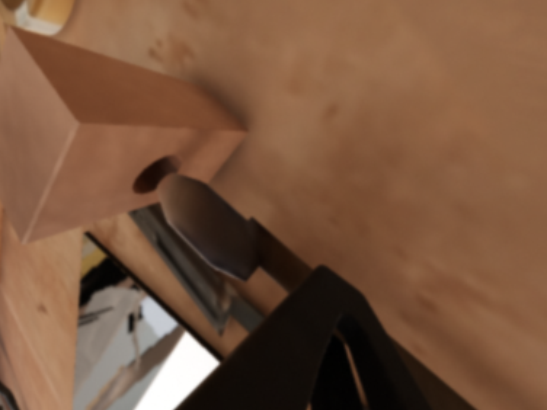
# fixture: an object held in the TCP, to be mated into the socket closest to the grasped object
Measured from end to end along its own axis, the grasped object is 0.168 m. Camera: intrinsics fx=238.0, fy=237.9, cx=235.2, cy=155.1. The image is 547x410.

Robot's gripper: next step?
Tilt the object's tail end 8° to the left, pivoting on its leading end. Move the object 0.16 cm toward the viewer. Then push it straight in.

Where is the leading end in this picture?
[166, 182]

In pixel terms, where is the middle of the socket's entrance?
[159, 174]

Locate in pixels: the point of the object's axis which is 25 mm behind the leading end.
[218, 230]

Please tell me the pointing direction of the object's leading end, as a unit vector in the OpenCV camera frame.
[-0.76, -0.59, 0.27]

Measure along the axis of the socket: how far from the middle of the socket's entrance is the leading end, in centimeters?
0.33 cm

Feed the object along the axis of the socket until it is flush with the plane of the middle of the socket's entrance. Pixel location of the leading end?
[161, 175]

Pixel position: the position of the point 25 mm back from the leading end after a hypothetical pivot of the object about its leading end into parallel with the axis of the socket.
[210, 238]
